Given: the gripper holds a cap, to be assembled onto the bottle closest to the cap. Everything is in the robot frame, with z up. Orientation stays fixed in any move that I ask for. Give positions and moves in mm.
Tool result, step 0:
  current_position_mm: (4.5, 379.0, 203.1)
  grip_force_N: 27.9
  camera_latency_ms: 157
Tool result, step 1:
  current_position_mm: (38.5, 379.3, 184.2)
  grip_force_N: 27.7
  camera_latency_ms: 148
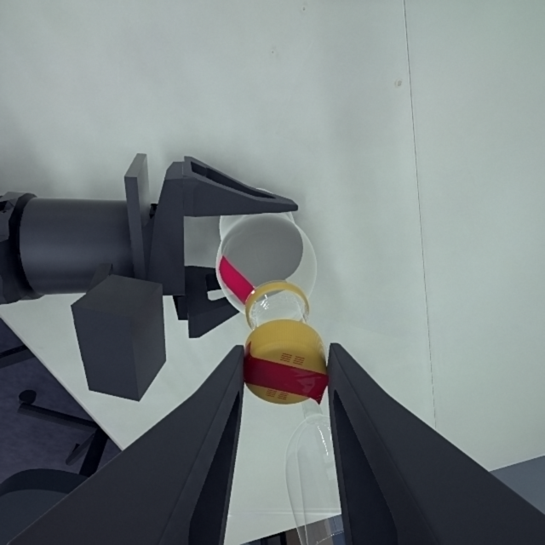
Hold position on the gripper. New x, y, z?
(38.5, 379.3, 184.2)
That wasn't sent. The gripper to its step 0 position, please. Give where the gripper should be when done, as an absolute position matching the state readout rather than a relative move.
(4.5, 379.0, 203.1)
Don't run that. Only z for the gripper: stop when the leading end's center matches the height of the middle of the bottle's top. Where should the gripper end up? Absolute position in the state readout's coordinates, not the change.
(38.5, 379.3, 160.8)
